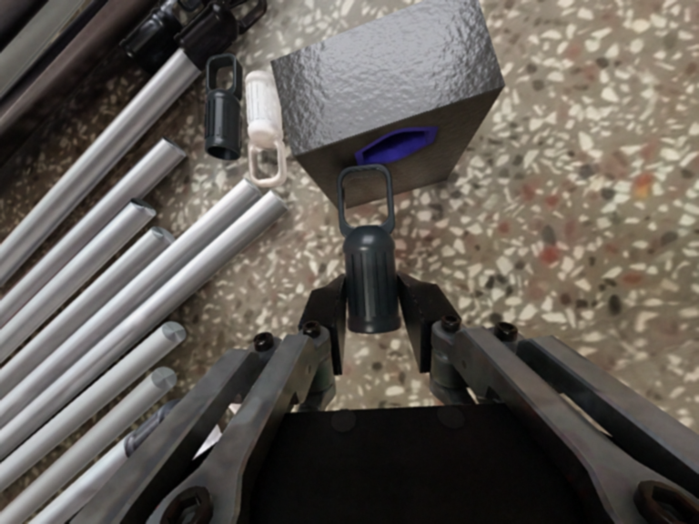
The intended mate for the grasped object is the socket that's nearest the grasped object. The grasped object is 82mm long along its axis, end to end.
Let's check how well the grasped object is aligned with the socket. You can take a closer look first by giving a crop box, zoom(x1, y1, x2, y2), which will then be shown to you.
zoom(260, 30, 610, 380)
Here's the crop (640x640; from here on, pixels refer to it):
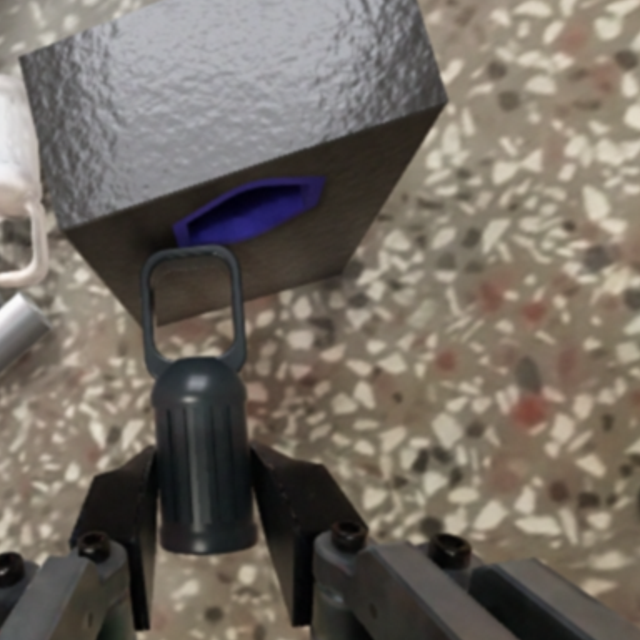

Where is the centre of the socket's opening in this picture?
(246, 215)

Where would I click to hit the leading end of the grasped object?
(188, 253)

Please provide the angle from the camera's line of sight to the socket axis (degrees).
65 degrees

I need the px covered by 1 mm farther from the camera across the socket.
1.8

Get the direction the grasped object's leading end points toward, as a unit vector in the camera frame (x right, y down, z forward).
[-0.07, -1.00, 0.04]

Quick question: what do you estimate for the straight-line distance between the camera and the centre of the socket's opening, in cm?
13.6 cm

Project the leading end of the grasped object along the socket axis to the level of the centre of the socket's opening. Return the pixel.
(186, 245)

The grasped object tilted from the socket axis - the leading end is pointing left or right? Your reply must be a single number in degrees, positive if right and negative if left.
10

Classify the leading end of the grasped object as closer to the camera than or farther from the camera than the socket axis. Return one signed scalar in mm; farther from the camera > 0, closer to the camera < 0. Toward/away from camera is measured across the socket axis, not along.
5.2

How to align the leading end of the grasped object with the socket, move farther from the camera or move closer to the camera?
closer
